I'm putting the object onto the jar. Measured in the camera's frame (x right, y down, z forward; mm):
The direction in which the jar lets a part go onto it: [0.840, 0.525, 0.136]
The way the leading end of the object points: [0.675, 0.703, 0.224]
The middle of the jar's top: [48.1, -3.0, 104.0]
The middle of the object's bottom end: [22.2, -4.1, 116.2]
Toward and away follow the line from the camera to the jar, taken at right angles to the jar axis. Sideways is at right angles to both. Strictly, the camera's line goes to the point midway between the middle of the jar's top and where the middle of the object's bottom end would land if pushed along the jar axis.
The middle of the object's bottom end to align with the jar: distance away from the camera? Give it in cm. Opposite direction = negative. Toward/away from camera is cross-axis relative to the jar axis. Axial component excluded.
-1.23
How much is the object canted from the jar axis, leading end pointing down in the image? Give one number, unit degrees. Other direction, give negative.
14.6
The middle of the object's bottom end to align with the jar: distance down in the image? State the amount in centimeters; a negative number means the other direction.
-1.56
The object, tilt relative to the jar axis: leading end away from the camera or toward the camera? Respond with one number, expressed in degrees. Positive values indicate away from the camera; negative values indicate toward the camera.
2.5
